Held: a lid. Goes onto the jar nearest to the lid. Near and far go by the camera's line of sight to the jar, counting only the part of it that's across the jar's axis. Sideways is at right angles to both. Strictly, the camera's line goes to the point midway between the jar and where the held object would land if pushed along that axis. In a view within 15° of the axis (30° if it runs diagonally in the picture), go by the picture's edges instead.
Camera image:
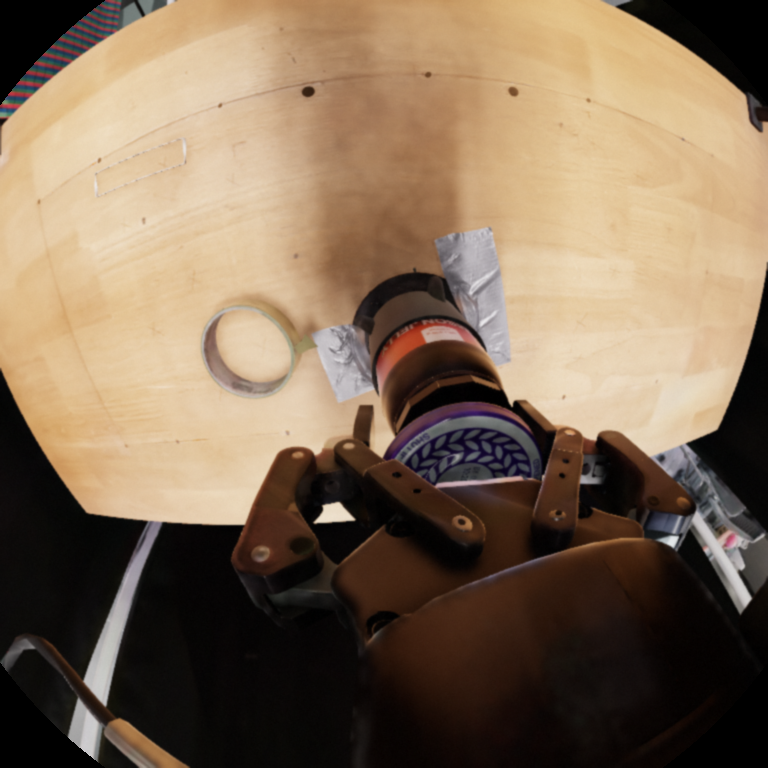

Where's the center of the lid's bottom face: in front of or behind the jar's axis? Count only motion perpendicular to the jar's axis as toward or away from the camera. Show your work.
Leading end at (461, 478), jar at (458, 435)
Gap along the axis ≈ 31.8 mm
Pushed straight on, it lands at (444, 431)
Its miss has a component of 9.7 px toward the viewer
Scale that way ≈ 1.55 px/mm
Offset = 9.7 / 1.55 = 6.3 mm
Final answer: In front

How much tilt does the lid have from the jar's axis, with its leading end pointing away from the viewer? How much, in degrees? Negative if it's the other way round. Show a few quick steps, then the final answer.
Leading end at (461, 478)
10 mm back along its center line: (466, 493)
If it were straight, that would be at (468, 496)
The difference has a component of 3.1 px toward the viewer
At about 1.58 px/mm, that's 3.1 / 1.58 = 2.0 mm
Its back end leans asin(2.0 / 10) = 12° that way, so its leading end points away from the viewer
Final answer: 12
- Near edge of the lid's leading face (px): (433, 408)
